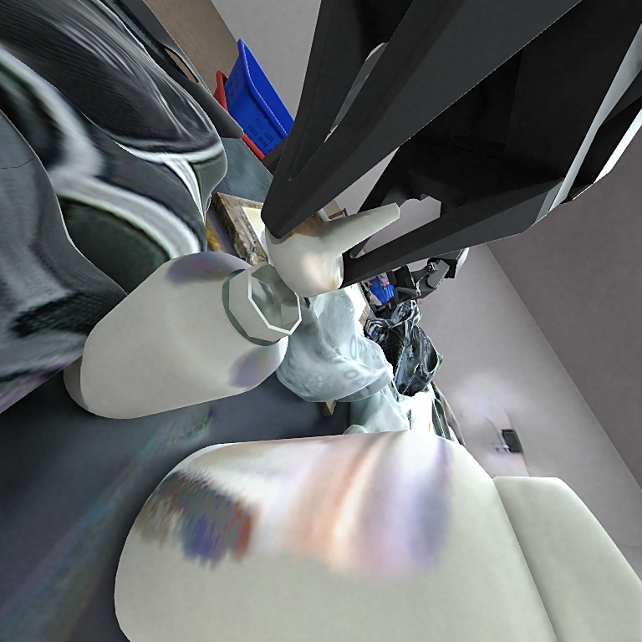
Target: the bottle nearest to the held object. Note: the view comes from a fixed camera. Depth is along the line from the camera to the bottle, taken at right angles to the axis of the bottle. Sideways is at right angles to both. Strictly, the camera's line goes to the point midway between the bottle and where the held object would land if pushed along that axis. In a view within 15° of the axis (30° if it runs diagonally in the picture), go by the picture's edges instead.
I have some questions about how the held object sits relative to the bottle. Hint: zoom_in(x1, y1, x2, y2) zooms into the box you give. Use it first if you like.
zoom_in(240, 130, 480, 370)
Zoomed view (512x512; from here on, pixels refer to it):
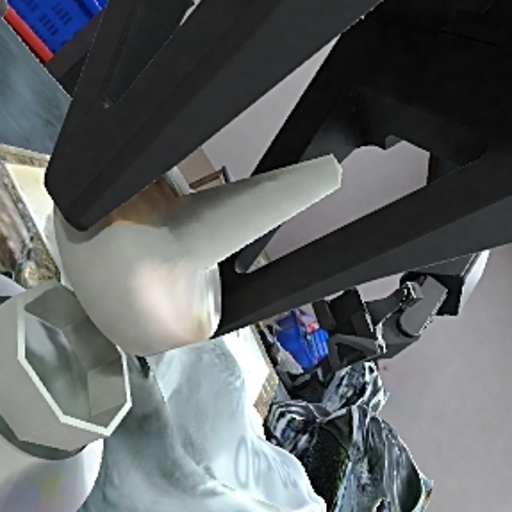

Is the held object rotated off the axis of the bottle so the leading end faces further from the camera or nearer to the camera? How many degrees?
6 degrees further

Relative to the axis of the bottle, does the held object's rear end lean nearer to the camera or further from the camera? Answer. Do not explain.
nearer

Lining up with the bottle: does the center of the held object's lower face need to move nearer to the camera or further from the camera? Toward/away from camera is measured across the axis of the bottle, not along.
nearer

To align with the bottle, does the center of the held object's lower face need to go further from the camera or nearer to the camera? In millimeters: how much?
13.1 mm nearer

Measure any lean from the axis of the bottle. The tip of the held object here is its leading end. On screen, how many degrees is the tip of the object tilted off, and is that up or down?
6°, up

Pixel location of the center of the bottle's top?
[81, 356]

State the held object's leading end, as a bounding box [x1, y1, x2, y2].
[49, 167, 171, 357]

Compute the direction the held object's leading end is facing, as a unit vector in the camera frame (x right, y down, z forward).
[-0.85, 0.19, 0.50]

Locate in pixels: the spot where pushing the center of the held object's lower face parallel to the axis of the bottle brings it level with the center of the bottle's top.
[83, 289]
